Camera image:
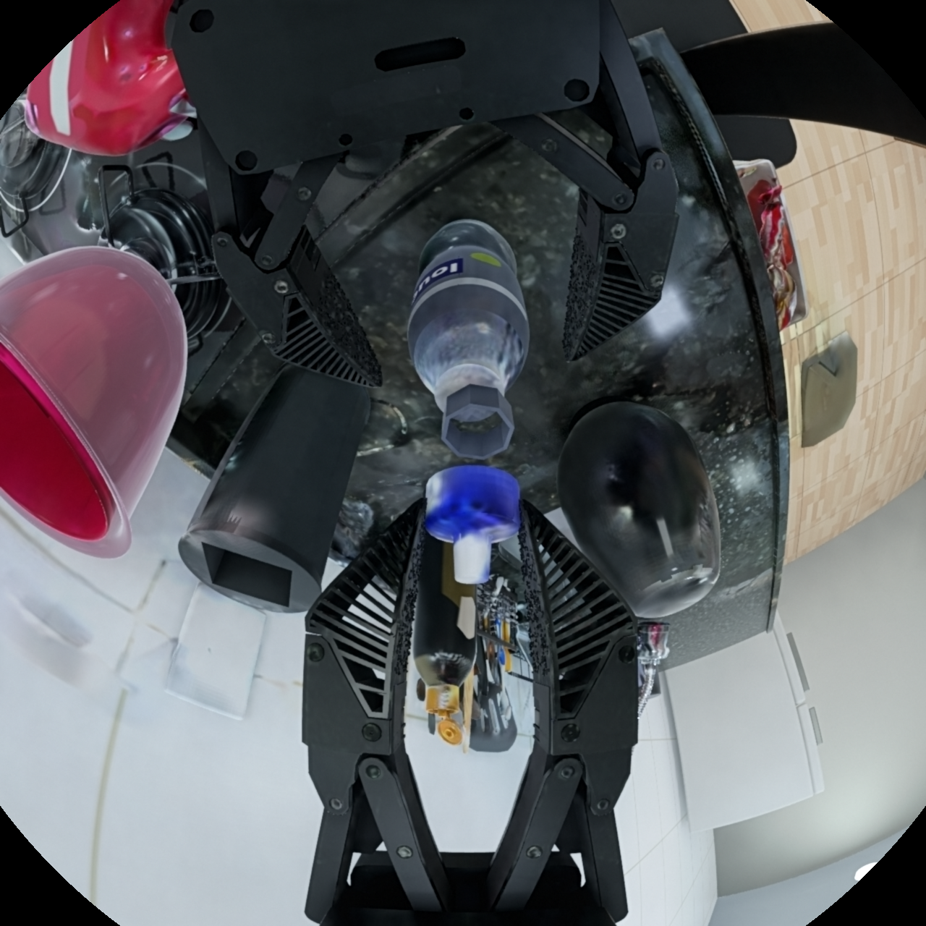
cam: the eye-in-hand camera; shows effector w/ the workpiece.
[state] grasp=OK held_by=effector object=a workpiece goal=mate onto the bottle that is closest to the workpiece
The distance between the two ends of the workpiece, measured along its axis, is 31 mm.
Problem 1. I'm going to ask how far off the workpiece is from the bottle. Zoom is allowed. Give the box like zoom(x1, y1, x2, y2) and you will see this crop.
zoom(350, 350, 620, 620)
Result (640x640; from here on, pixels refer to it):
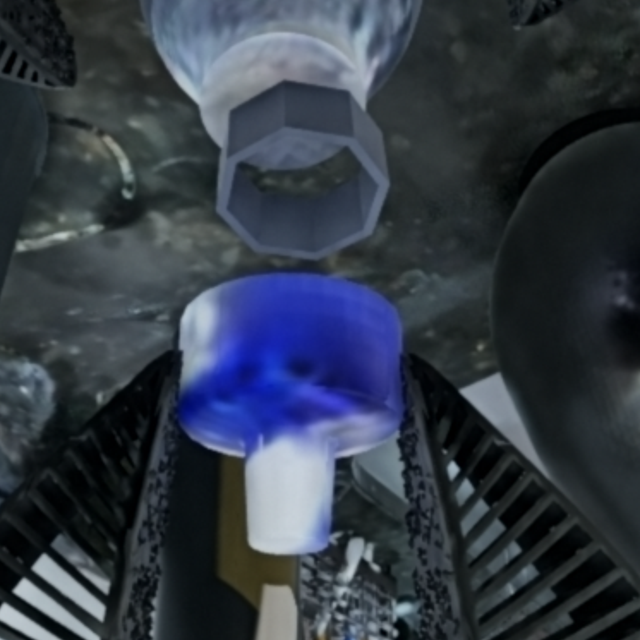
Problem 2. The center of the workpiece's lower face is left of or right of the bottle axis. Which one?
left
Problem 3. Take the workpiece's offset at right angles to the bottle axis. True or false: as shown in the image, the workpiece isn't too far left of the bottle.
False
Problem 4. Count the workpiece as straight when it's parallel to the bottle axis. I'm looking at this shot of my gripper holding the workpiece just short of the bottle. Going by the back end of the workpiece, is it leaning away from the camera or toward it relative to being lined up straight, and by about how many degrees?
Away from the camera, 16°
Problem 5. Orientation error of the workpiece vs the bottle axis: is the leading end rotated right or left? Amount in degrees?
1° right
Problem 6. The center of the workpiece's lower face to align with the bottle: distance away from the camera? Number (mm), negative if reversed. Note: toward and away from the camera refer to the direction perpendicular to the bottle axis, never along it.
-10.6
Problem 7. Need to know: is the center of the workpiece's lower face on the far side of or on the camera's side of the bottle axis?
far side
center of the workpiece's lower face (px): (290, 324)
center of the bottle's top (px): (301, 197)
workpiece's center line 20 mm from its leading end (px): (289, 463)
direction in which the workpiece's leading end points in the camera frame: [0.02, -0.87, 0.50]
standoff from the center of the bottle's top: 14.4 mm
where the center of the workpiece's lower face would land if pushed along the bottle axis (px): (289, 252)
